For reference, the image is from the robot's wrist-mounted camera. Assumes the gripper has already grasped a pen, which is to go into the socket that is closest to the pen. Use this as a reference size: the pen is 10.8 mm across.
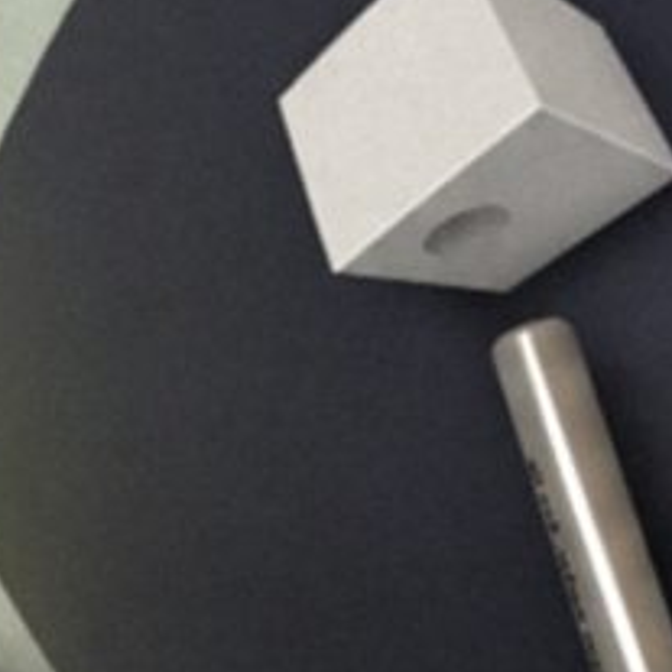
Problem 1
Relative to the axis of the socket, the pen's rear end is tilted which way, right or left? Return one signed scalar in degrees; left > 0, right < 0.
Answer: +4.5
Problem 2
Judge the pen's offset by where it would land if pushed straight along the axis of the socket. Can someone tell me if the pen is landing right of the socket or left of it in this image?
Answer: It's landing right of it.
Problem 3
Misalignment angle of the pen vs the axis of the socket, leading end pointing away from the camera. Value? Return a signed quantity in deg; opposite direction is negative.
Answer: -0.3
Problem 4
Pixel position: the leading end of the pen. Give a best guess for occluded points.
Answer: [530, 333]
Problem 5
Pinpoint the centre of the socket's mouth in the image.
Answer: [467, 231]
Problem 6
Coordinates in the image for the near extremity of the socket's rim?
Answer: [459, 212]
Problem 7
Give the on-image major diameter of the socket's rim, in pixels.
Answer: 93 px
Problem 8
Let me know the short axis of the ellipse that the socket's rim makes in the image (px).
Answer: 39 px
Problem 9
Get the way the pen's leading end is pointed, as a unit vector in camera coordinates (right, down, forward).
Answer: [-0.30, -0.91, 0.28]
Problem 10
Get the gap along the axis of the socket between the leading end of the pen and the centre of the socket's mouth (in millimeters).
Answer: 17 mm
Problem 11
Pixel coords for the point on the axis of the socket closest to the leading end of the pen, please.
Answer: [514, 344]
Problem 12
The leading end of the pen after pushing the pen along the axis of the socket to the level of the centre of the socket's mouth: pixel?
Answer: [482, 220]
